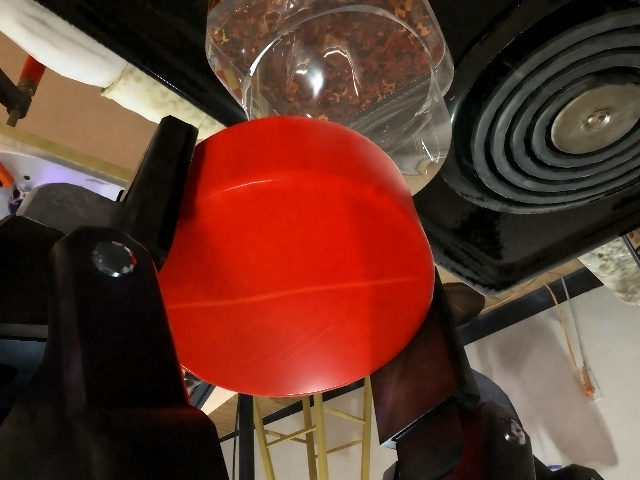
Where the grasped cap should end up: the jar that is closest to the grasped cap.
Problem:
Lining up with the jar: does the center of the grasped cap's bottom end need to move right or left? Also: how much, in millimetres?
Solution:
Right, 18 mm
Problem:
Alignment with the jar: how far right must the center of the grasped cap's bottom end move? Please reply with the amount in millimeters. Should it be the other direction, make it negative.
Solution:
18
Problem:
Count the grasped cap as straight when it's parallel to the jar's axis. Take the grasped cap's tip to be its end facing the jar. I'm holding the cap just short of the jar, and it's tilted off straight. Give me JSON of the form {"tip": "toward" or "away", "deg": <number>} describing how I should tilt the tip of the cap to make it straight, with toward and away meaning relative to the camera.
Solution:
{"tip": "toward", "deg": 15.5}
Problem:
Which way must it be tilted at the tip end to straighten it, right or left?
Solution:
right
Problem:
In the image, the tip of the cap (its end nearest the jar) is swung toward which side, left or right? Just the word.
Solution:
left
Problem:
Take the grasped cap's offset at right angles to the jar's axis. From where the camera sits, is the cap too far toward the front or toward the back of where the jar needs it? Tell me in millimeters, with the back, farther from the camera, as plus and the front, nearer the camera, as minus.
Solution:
-3 mm
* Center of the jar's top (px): x=351, y=154
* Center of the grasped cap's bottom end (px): x=285, y=236
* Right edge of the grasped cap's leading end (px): x=413, y=216
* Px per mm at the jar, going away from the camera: 2.9
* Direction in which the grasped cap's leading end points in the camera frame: [-0.10, -0.60, 0.80]
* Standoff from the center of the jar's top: 25 mm
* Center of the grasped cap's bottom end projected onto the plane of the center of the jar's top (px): x=279, y=156
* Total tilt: 15.6°
